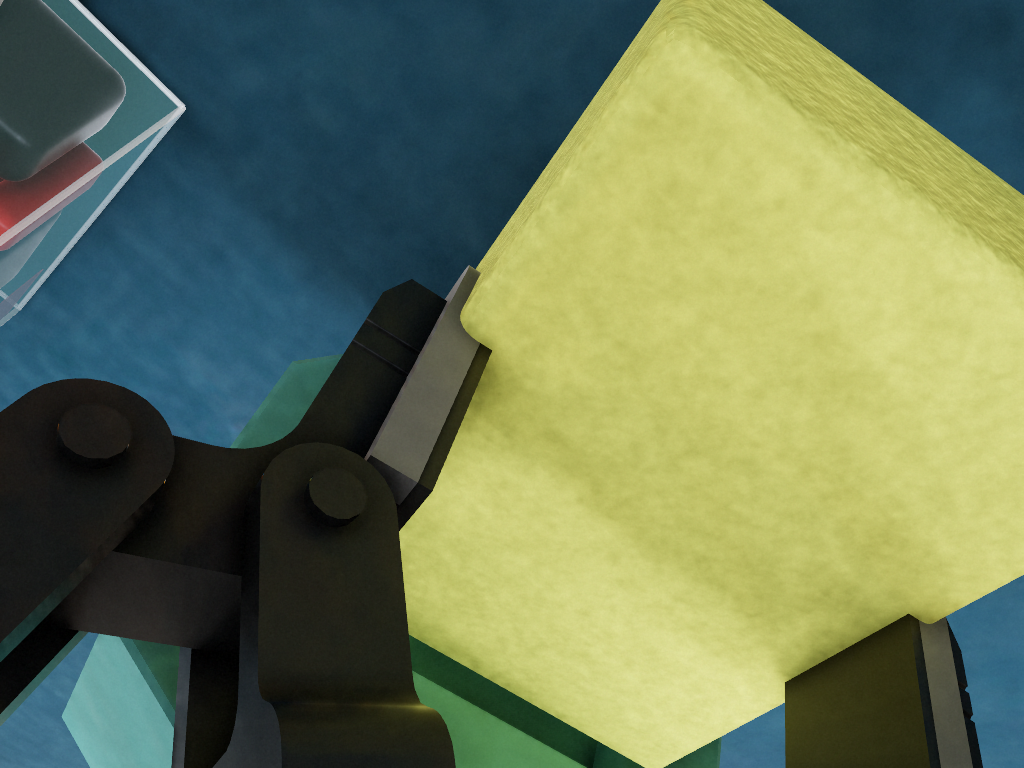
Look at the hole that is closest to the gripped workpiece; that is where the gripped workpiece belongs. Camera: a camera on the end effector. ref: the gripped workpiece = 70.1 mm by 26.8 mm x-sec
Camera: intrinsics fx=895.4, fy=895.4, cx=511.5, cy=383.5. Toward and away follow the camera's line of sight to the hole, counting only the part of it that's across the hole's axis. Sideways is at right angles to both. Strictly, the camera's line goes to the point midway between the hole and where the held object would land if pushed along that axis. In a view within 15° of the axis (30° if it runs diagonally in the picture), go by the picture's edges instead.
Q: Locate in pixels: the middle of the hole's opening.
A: [481, 620]
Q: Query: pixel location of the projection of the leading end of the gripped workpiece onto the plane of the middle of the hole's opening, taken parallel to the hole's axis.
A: [491, 616]
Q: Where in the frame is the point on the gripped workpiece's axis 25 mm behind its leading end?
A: [575, 541]
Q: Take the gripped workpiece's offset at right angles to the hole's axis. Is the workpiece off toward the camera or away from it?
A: away
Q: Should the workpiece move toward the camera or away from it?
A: toward
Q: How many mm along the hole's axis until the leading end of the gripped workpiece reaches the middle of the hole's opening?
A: 1.6 mm
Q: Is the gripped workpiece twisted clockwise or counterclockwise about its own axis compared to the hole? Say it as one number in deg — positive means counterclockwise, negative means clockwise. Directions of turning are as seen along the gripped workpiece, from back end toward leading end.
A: 0
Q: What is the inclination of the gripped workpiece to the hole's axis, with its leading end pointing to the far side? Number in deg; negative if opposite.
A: -1
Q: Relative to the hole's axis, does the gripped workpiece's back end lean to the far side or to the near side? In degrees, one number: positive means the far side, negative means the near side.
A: +1
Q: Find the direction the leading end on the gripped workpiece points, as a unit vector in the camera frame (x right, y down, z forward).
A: [-0.49, 0.59, 0.64]
